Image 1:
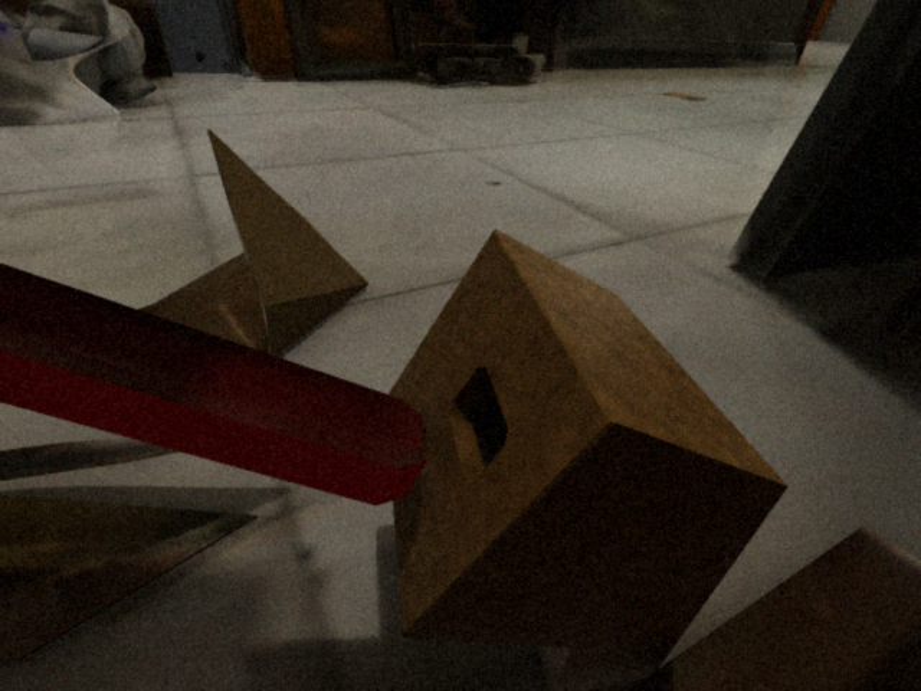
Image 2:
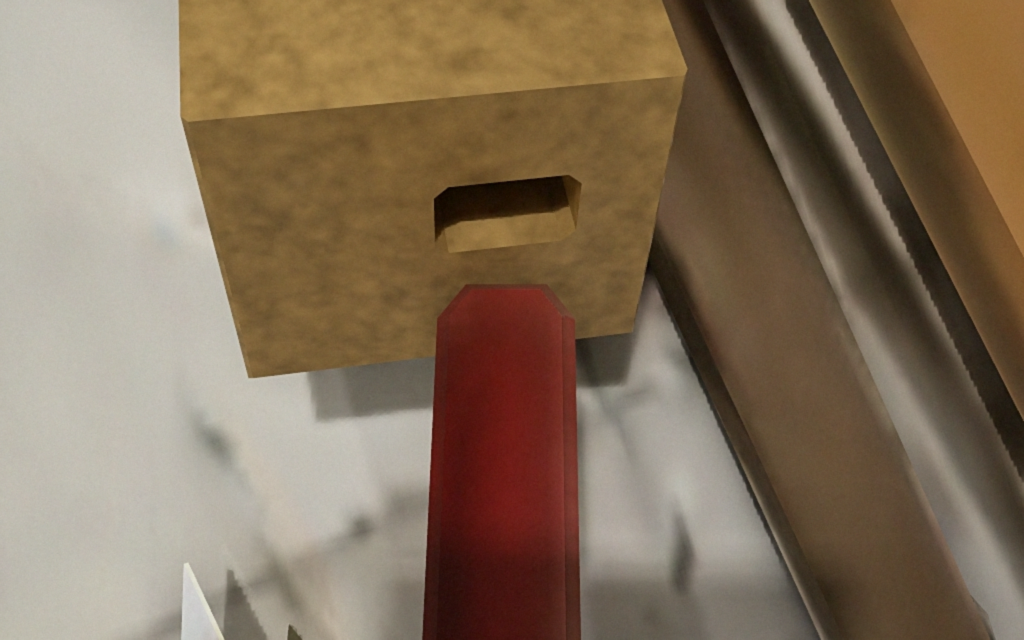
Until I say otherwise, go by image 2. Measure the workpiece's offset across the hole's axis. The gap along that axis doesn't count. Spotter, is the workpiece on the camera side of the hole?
No
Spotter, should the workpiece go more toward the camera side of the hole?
Yes
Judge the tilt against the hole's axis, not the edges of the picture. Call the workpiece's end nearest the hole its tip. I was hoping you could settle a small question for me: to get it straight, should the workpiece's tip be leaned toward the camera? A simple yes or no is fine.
No
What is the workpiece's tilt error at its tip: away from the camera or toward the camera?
The tip is off by 4° toward the camera.
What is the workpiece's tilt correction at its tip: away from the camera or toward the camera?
The tip needs 4° away from the camera.
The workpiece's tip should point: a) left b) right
a
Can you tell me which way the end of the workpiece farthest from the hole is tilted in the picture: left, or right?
Left
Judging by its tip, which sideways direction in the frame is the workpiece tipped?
Right
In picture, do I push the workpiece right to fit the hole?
Yes
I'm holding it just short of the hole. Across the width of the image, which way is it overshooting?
To the left.
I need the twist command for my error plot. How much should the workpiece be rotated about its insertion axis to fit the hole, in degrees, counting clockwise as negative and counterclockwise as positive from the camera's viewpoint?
-4°
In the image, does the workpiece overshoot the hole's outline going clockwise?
No.
